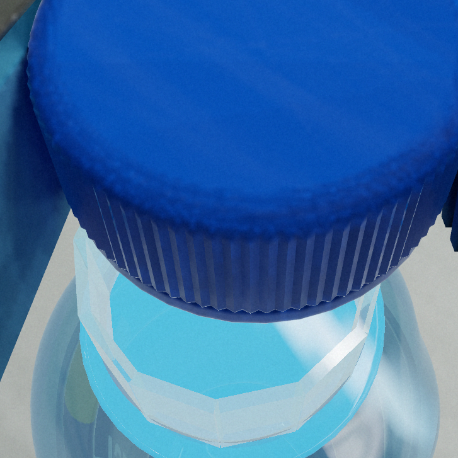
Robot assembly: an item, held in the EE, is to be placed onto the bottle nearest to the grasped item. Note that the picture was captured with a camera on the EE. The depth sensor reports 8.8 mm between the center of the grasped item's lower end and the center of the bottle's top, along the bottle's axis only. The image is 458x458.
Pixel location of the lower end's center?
[256, 147]
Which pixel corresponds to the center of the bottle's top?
[229, 247]
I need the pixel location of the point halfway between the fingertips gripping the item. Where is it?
[257, 75]
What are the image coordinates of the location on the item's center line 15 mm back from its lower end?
[256, 59]
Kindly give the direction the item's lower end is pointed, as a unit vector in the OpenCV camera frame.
[0.00, 0.60, 0.80]
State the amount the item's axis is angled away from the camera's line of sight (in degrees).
34
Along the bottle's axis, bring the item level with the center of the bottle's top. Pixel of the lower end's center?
[256, 186]
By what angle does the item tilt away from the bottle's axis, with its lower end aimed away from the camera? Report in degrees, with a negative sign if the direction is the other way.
-1
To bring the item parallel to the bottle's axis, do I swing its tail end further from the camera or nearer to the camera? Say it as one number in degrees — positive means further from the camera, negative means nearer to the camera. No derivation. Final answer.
-1
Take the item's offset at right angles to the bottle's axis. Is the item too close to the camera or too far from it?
Too far
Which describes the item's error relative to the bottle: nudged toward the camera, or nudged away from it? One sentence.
It's nudged away from the camera.
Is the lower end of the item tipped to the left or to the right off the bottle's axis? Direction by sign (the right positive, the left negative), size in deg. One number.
0
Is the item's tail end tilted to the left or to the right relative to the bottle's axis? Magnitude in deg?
0°
